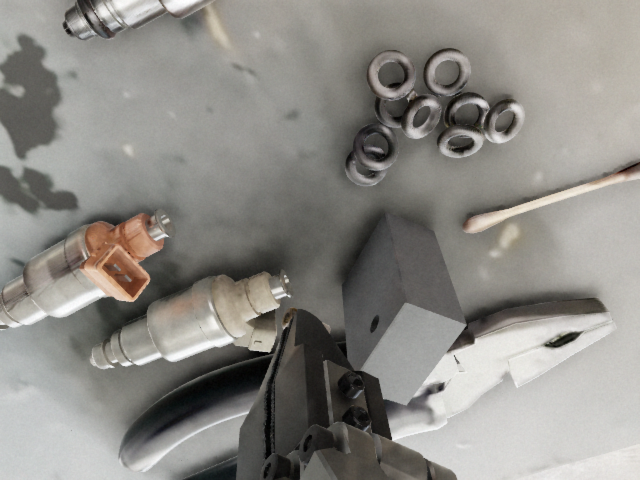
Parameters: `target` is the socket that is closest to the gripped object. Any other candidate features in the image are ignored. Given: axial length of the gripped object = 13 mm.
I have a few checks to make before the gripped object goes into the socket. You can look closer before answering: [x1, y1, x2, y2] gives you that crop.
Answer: [260, 260, 420, 420]
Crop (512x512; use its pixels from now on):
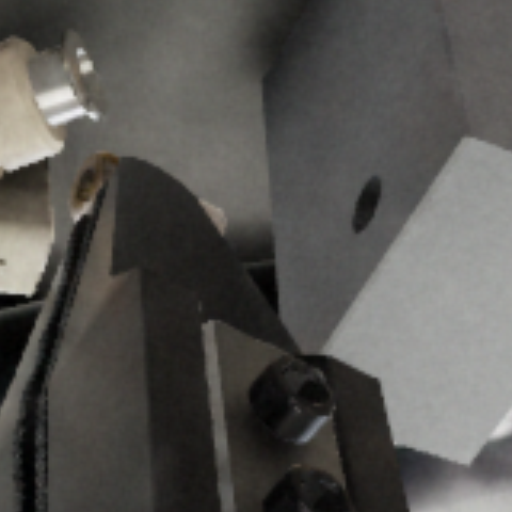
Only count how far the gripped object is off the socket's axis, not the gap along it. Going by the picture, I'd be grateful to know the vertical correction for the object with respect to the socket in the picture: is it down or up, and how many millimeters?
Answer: Up, 6.8 mm
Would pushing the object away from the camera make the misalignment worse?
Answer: No
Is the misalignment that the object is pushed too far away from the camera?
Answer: No
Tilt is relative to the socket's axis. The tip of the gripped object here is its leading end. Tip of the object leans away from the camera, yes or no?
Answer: Yes
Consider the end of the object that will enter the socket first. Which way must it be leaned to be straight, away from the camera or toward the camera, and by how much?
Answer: Toward the camera, 10°
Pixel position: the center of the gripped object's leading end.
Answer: (217, 231)
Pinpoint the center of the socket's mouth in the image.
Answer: (367, 203)
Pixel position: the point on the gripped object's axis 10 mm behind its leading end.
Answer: (119, 197)
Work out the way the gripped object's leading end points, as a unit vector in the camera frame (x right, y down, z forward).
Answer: [0.84, 0.36, 0.40]
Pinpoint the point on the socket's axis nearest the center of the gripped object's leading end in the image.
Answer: (223, 152)
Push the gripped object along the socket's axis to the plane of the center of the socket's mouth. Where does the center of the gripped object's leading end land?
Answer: (366, 283)
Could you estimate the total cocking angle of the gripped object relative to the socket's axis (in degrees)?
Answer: 10°
